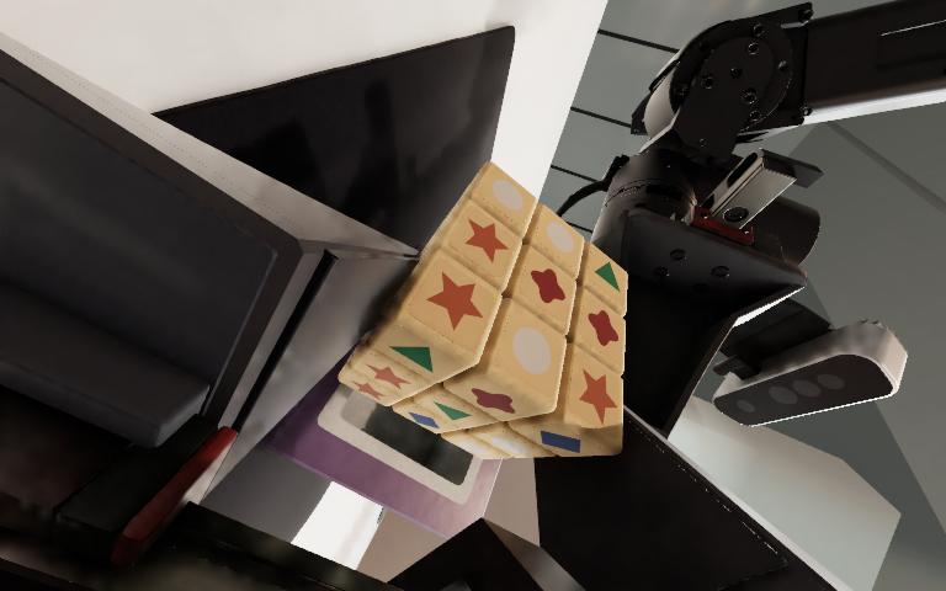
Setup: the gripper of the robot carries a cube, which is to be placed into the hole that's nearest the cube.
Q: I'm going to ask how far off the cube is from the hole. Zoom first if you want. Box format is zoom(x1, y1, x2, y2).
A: zoom(250, 120, 680, 550)
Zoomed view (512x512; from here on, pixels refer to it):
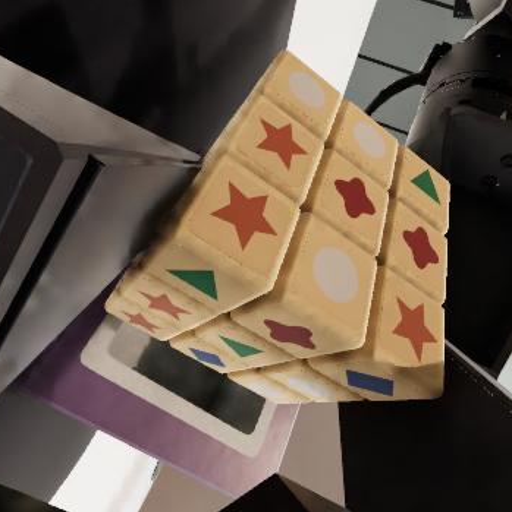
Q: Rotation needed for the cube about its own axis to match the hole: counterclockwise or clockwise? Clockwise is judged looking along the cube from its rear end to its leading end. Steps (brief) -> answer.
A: Across its leading end, its midline runs from (157, 227) to (301, 317)
Matched to the hole, that would run from (158, 225) to (300, 319)
So it's rolled about 2° counterclockwise
=> Clockwise
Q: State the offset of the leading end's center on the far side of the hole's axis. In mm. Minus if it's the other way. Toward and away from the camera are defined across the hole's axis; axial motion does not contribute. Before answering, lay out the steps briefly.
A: Leading end at (233, 275), hole at (225, 315)
Gap along the axis ≈ 16.8 mm
Pushed straight in, it lands at (209, 281)
Its miss has a component of 12.0 px to the near side
Scale that way ≈ 2.47 px/mm
Offset = 12.0 / 2.47 = 4.9 mm
=> -4.9
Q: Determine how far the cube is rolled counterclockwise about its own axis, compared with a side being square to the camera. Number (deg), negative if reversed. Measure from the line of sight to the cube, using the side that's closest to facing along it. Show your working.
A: Across its leading end, its midline runs from (157, 227) to (301, 317)
Square to the camera, that would run from (187, 202) to (280, 351)
So it's rolled about 29° counterclockwise
=> 29
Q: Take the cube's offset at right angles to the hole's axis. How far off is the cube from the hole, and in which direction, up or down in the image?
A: 12.7 mm up
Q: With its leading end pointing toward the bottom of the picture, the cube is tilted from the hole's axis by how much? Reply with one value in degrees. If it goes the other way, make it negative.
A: 9
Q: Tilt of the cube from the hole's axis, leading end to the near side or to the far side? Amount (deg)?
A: Far side, 4°
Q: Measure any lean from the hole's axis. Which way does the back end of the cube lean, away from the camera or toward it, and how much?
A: Toward the camera, 4 degrees.
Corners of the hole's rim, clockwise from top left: (203, 203), (308, 290), (251, 438), (102, 352)
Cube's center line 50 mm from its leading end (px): (330, 212)
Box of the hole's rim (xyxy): [102, 203, 308, 438]
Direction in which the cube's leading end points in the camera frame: [-0.50, 0.41, 0.76]
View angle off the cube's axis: 30°
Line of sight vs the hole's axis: 30°
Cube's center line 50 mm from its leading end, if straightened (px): (349, 245)
